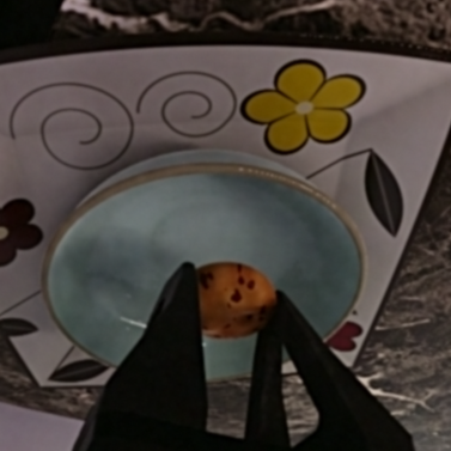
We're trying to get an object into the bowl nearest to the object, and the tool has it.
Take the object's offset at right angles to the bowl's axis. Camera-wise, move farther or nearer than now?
Farther
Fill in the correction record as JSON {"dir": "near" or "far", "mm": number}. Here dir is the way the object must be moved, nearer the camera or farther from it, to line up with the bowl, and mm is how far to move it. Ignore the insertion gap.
{"dir": "far", "mm": 7.0}
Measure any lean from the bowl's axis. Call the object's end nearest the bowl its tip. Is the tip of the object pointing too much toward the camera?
No
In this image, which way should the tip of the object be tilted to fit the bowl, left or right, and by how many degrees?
Left, 5.6 degrees
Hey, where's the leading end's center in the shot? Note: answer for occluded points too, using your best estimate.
[225, 296]
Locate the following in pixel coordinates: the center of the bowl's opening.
[206, 305]
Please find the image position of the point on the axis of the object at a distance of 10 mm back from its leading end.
[225, 316]
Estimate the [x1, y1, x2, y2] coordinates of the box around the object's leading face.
[176, 259, 274, 327]
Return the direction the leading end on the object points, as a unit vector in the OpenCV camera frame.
[-0.04, -0.68, 0.73]
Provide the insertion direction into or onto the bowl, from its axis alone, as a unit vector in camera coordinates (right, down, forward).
[-0.14, -0.74, 0.66]
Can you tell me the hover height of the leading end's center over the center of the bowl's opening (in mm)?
2.2 mm
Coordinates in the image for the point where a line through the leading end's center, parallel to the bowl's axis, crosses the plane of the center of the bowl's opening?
[225, 291]
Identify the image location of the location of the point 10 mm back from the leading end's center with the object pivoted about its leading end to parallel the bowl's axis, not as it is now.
[228, 318]
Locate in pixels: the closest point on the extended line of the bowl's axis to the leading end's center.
[206, 309]
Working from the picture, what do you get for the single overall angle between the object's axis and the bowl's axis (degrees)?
7.5 deg
